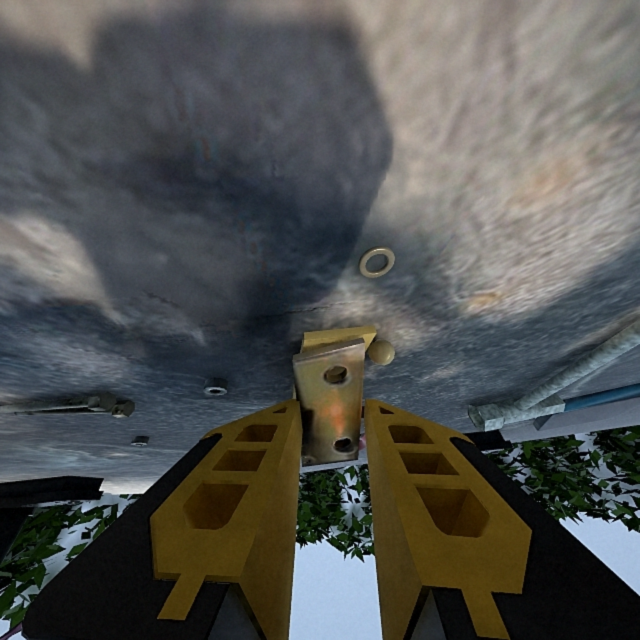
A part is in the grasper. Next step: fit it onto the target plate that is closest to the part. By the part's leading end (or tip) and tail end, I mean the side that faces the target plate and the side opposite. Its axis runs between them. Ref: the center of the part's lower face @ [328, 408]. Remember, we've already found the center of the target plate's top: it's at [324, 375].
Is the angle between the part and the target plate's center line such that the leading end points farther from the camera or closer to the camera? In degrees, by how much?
Farther, 26°

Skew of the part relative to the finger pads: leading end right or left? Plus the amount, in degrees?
Unclear from this view: somewhere between 14° left and 14° right. A closer look or another angle would help.

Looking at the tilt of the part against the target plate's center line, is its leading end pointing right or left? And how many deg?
Right, 2°

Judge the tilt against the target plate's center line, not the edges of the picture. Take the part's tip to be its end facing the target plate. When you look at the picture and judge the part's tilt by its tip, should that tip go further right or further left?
The tip should go further left.

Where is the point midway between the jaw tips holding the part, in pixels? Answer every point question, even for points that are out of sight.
[333, 405]

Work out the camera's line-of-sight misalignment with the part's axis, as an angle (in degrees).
48°

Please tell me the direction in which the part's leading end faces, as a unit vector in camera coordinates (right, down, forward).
[-0.02, -0.42, 0.91]

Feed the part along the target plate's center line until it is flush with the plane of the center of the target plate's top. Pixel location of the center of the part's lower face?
[324, 375]
